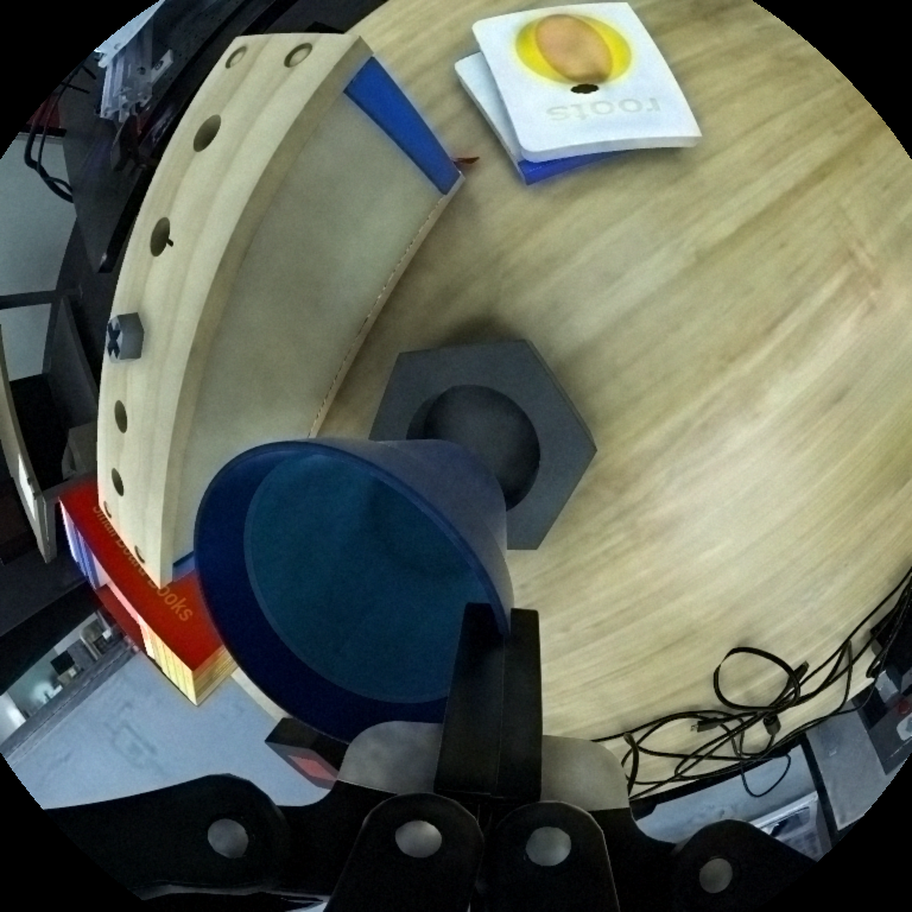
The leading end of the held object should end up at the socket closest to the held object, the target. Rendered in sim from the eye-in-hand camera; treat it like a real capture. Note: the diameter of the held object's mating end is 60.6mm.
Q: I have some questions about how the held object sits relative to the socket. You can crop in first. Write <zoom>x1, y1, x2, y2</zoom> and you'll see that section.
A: <zoom>170, 290, 690, 810</zoom>
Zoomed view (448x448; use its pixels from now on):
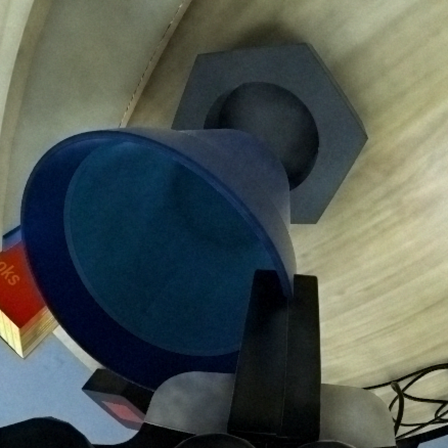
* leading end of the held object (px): (228, 189)
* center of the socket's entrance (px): (258, 142)
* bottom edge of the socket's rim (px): (257, 196)
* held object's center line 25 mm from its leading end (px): (209, 209)
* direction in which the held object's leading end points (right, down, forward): [0.23, -0.17, 0.96]
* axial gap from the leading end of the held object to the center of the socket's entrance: 3.13 cm
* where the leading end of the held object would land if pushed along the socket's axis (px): (246, 165)

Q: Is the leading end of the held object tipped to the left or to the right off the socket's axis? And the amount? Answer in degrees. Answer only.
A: 1.8° left

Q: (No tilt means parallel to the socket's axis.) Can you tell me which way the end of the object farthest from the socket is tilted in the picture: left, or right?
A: Right

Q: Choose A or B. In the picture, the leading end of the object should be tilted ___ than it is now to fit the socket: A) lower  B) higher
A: B

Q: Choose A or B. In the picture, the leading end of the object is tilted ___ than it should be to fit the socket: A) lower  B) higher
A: A

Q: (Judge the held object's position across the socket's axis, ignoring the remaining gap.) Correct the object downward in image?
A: No

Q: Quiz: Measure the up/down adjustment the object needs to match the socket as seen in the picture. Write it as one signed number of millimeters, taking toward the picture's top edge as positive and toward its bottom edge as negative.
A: +13.7 mm

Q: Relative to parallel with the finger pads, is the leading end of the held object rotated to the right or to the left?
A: right
